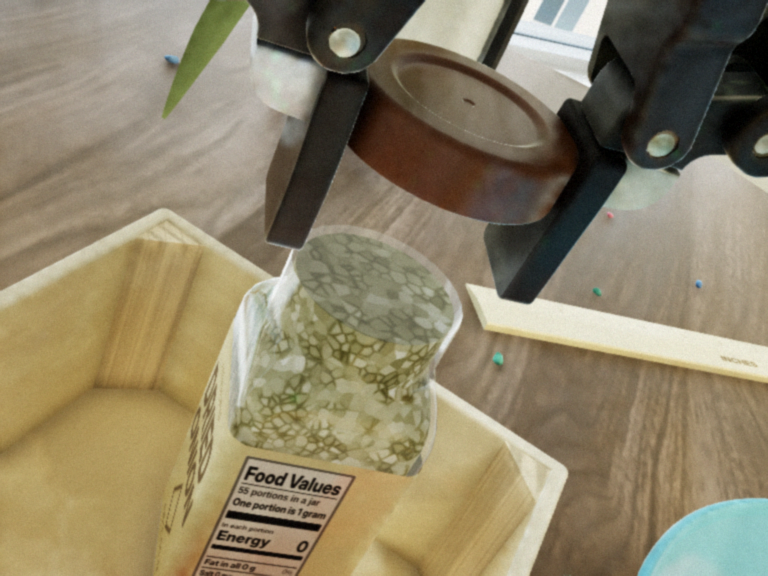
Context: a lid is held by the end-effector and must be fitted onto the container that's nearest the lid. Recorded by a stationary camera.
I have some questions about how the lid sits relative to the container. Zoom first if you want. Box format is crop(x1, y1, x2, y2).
crop(200, 0, 630, 430)
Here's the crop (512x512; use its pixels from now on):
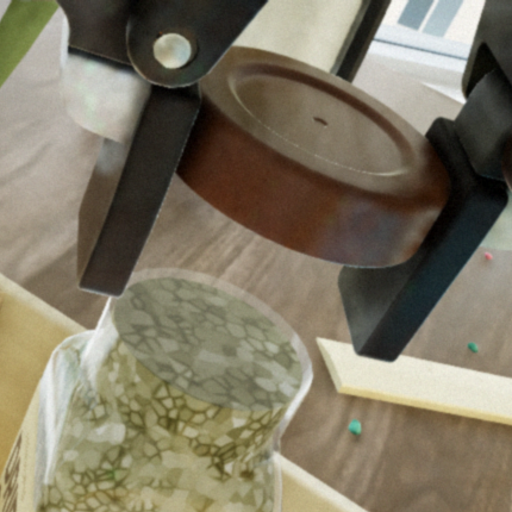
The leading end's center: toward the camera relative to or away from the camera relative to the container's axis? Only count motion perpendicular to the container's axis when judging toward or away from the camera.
away
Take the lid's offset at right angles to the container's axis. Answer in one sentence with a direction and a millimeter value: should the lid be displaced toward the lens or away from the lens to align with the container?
It should be displaced 6.1 mm toward the lens.
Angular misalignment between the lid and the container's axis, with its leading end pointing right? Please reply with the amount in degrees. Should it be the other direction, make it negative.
-0.3
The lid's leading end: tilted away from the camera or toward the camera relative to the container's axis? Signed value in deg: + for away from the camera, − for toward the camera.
0.4
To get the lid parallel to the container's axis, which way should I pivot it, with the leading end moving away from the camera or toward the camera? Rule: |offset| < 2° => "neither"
neither
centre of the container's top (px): x=214, y=334
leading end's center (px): x=289, y=181
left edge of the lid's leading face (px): x=161, y=115
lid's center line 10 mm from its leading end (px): x=317, y=126
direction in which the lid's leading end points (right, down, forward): [-0.39, 0.74, 0.55]
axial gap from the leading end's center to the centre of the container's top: 0.0278 m
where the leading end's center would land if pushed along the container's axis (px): x=221, y=316
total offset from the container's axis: 0.0061 m
